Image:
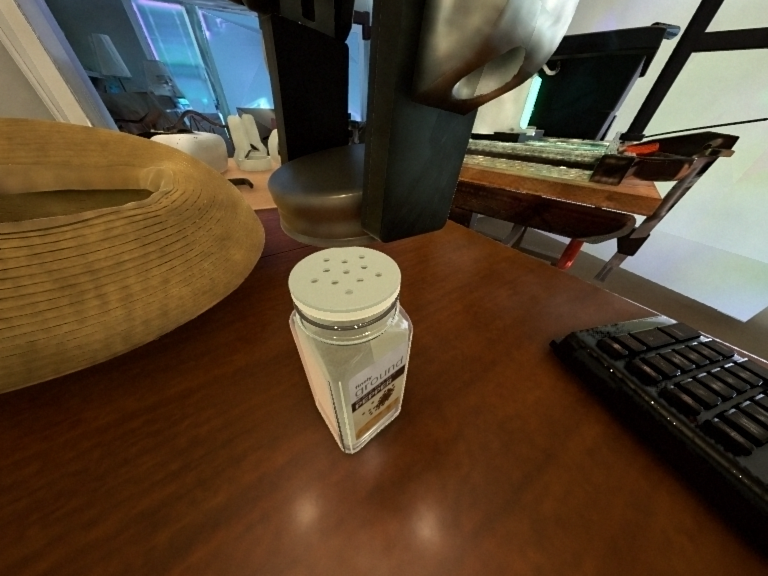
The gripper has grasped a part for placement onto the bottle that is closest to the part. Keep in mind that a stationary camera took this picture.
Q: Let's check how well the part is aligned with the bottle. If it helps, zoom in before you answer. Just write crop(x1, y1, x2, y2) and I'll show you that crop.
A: crop(260, 80, 490, 310)
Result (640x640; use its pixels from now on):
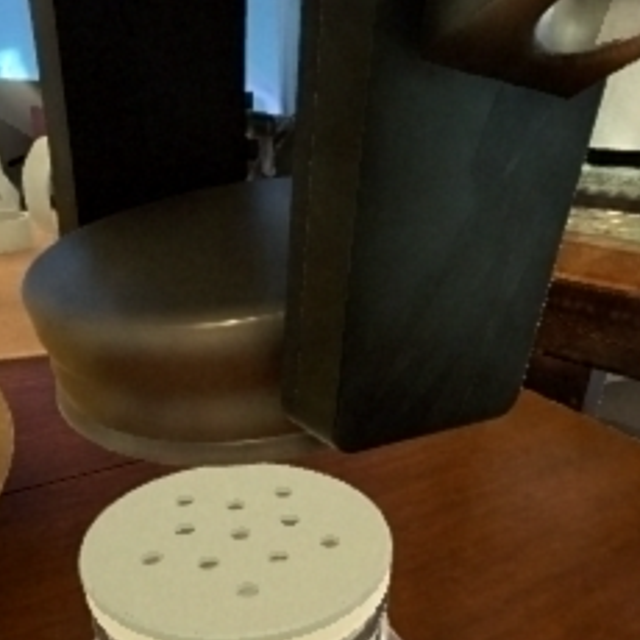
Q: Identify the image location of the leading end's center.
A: [266, 351]
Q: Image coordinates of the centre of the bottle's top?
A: [240, 533]
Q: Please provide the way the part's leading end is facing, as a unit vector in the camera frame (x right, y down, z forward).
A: [0.09, 0.70, 0.70]
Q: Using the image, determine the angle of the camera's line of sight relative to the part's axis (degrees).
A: 66
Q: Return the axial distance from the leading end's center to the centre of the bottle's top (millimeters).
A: 23
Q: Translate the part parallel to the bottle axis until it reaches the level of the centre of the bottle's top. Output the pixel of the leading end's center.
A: [274, 524]
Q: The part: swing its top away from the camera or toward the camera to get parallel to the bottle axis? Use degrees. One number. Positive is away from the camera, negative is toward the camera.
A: 6
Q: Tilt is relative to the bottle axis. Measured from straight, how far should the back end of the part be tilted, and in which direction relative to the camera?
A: 6°, away from the camera
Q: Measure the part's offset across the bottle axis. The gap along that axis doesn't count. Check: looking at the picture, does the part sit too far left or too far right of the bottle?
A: Too far right
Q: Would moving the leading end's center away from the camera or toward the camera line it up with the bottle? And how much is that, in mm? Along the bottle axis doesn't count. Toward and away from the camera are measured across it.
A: 2 mm toward
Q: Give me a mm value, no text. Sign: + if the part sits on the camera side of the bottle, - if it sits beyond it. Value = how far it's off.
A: -2
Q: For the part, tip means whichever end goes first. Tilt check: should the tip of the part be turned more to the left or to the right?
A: left
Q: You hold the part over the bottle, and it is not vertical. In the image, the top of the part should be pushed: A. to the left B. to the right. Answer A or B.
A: B
